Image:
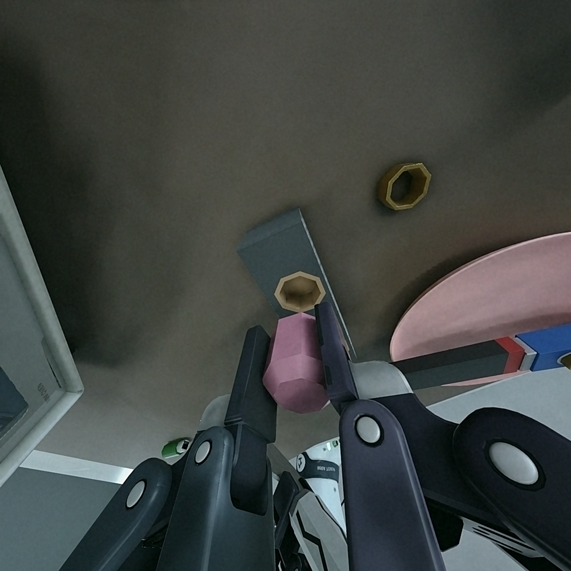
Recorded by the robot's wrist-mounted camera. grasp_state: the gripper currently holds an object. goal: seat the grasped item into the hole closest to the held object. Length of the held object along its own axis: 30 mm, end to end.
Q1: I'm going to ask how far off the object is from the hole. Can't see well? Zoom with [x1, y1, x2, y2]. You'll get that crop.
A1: [120, 170, 400, 450]
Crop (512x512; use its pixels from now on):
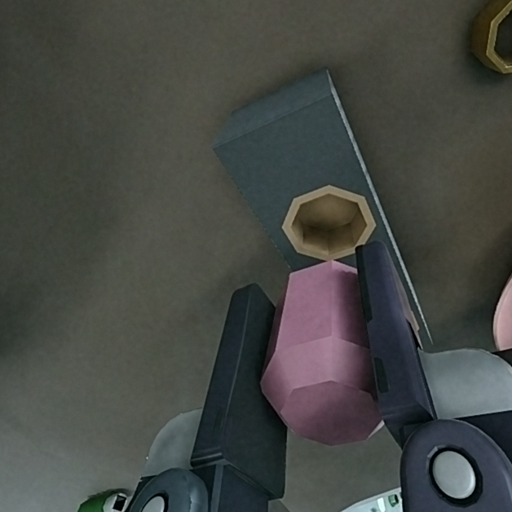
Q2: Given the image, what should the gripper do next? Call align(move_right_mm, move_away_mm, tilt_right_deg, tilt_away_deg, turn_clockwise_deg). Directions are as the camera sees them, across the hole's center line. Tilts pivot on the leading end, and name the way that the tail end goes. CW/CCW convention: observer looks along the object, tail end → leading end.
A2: align(1.1, 10.3, 3, 9, 0)
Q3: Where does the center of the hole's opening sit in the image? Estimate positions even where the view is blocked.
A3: [328, 226]
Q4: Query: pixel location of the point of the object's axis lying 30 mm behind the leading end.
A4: [331, 415]
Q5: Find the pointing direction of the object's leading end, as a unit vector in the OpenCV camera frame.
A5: [0.08, -0.43, 0.90]
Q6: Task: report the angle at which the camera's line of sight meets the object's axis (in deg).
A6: 41.5 degrees
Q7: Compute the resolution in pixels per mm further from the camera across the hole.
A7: 1.9
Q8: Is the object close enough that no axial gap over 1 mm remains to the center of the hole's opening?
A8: No
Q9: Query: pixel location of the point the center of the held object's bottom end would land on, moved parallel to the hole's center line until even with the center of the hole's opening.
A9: [324, 205]
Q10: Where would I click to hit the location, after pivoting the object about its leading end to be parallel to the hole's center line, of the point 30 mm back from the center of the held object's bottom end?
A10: [340, 428]
